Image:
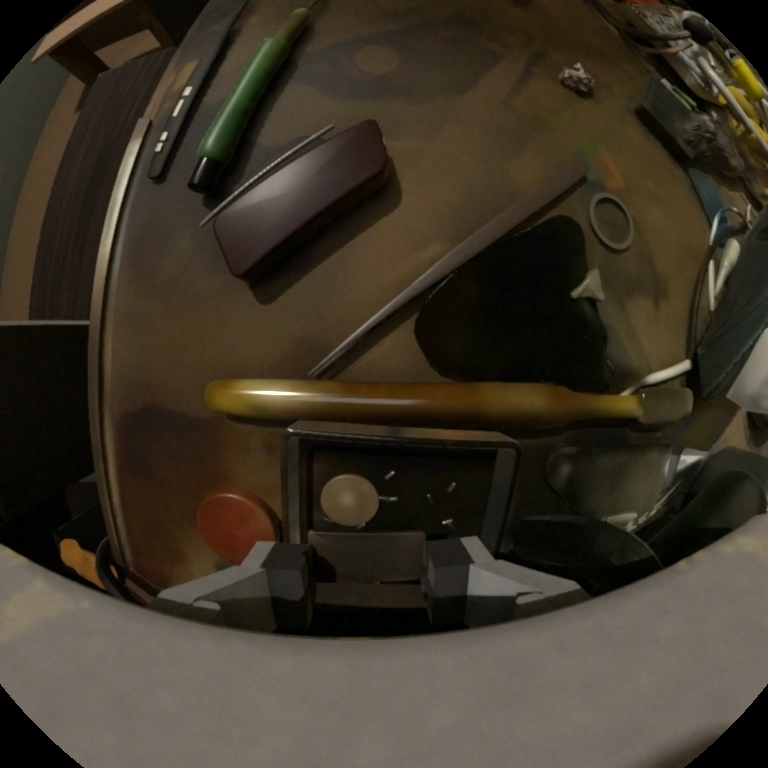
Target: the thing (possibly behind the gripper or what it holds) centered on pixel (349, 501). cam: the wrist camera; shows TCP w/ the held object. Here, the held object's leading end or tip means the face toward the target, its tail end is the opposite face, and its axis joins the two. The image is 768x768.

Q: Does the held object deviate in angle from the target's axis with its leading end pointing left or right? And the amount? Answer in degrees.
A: Left, 1°
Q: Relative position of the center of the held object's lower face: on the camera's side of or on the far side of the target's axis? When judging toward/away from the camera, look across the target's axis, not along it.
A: Far side
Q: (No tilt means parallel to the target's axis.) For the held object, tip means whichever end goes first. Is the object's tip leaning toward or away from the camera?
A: It's leaning away from the camera.
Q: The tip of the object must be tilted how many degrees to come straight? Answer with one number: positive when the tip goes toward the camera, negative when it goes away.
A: +8°
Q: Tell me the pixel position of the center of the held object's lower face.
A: (368, 554)
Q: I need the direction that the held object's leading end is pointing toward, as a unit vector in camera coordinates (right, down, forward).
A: [-0.05, 0.00, 1.00]
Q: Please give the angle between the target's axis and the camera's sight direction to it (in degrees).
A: 28°
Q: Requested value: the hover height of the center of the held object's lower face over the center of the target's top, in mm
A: 27 mm
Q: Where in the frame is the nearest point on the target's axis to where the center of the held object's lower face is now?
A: (343, 548)
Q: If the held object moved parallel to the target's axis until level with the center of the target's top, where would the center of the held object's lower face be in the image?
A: (369, 507)
